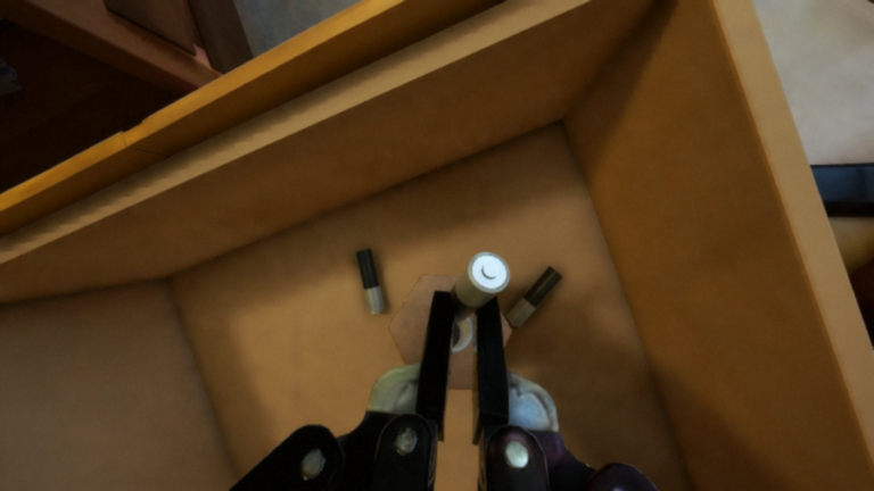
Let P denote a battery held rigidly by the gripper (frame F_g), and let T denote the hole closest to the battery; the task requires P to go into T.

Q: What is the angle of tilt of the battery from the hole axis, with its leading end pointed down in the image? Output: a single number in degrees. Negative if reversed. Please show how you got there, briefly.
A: Leading end at (455, 308)
30 mm back along its center line: (476, 286)
If it were straight, that would be at (474, 291)
The difference has a component of 5.1 px up in the image
At about 3.54 px/mm, that's 5.1 / 3.54 = 1.4 mm
Its back end leans asin(1.4 / 30) = 3° that way, so its leading end points down in the image
So: +3

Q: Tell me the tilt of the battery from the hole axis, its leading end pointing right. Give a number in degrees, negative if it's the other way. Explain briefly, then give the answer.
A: Leading end at (455, 308)
30 mm back along its center line: (476, 286)
If it were straight, that would be at (474, 291)
The difference has a component of 2.5 px right
At about 3.52 px/mm, that's 2.5 / 3.52 = 0.7 mm
Its back end leans asin(0.7 / 30) = 1° that way, so its leading end points left
So: -1

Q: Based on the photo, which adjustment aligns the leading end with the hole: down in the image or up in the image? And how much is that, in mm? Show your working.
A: Leading end at (455, 308), hole at (451, 328)
Gap along the axis ≈ 17.7 mm
Pushed straight in, it lands at (448, 314)
Its miss has a component of 13.7 px up in the image
Scale that way ≈ 2.42 px/mm
Offset = 13.7 / 2.42 = 5.7 mm
So: down, 5.7 mm
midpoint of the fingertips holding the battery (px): (464, 310)
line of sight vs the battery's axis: 16 deg
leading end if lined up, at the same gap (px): (458, 324)
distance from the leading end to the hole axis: 5.7 mm
